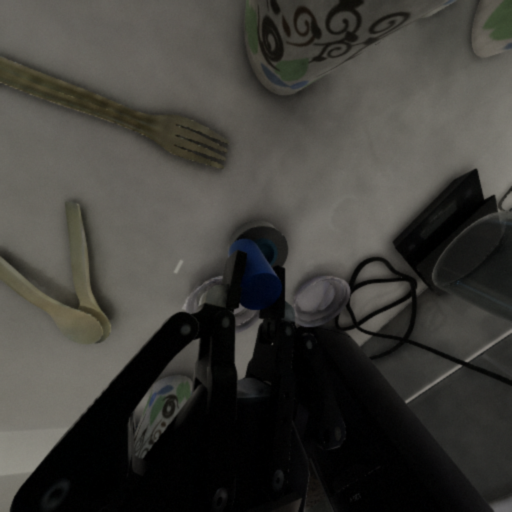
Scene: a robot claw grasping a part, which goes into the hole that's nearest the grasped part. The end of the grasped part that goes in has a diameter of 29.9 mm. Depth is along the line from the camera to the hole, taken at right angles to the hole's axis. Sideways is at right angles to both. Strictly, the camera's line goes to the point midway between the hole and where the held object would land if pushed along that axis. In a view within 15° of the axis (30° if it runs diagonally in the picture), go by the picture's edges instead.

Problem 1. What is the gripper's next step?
Move the part 0.0136 m right and 0.0135 m farther from the camera. Then push it straight in.
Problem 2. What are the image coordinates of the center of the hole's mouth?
(260, 255)
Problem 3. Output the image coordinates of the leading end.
(243, 253)
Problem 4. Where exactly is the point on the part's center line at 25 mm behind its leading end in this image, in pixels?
(249, 265)
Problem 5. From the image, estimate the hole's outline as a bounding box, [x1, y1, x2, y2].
[245, 242, 274, 268]
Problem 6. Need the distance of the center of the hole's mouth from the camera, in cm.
16.3 cm
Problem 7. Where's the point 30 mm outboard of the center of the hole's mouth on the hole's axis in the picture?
(269, 271)
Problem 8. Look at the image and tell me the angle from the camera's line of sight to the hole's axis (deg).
31.4
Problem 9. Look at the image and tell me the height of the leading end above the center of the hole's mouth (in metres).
0.0044
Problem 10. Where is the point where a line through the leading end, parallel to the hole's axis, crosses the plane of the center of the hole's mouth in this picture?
(242, 251)
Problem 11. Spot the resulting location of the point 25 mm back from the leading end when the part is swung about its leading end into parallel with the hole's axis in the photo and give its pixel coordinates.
(248, 266)
